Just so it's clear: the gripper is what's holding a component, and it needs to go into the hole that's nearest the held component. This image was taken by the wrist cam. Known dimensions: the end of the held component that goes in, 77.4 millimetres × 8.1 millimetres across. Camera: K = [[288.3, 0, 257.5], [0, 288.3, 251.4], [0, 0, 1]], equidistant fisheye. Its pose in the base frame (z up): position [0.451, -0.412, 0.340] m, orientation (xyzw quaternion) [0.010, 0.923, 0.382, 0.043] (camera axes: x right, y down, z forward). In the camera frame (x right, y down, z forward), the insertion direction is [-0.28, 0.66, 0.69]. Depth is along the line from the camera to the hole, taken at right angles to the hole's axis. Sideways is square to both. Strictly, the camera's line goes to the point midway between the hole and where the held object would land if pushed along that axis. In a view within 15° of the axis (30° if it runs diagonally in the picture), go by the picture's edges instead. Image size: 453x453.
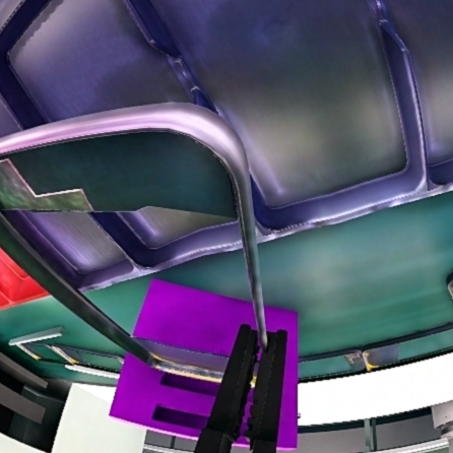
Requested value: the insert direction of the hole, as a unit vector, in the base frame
[0.33, 0.95, 0.00]
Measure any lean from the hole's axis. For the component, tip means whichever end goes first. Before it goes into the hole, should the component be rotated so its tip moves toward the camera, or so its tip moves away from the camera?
It should be rotated so its tip moves toward the camera.
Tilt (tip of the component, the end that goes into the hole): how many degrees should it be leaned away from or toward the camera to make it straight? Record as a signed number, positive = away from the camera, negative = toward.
-15°
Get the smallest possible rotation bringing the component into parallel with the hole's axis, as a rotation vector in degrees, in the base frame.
[9, -3, -19]
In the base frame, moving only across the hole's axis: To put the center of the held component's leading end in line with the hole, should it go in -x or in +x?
-x
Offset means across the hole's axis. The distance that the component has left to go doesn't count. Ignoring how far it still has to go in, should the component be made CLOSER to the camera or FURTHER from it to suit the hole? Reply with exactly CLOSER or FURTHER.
FURTHER
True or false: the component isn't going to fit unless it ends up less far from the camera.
False
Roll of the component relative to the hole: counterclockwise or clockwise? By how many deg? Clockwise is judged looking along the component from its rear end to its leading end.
clockwise, 4°
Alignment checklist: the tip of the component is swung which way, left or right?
right
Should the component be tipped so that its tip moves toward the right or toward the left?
Its tip should move toward the left.
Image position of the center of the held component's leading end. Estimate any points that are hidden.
(210,375)
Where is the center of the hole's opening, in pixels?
(216,388)
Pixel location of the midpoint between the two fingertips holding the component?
(264,339)
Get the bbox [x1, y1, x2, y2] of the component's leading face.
[162, 361, 263, 388]
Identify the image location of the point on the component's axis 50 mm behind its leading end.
(188,355)
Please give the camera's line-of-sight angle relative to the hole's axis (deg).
18°
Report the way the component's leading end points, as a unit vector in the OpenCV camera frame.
[0.06, 0.58, 0.81]
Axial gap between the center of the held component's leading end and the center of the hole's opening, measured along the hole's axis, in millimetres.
30 mm
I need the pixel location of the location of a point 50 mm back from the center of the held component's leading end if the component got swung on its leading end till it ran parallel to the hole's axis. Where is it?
(225,344)
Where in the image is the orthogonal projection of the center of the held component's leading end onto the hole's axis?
(223,376)
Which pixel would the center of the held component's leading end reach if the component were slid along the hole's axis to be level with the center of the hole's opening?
(204,387)
